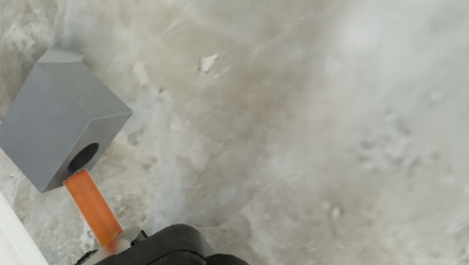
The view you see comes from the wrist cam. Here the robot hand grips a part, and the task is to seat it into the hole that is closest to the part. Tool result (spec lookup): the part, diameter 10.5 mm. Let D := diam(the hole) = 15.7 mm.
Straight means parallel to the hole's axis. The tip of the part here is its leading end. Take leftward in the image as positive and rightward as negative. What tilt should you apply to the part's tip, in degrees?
12°
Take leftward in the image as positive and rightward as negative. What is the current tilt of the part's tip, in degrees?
-12°
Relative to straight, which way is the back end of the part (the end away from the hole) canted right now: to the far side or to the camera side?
Far side
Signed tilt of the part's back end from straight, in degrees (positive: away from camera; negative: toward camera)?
+14°
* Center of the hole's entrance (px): (83, 157)
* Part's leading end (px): (73, 174)
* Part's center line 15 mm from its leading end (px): (94, 209)
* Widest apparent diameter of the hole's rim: 42 px
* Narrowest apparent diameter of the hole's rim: 13 px
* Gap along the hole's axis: 2 mm
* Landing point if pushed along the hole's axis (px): (69, 170)
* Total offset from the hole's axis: 7 mm
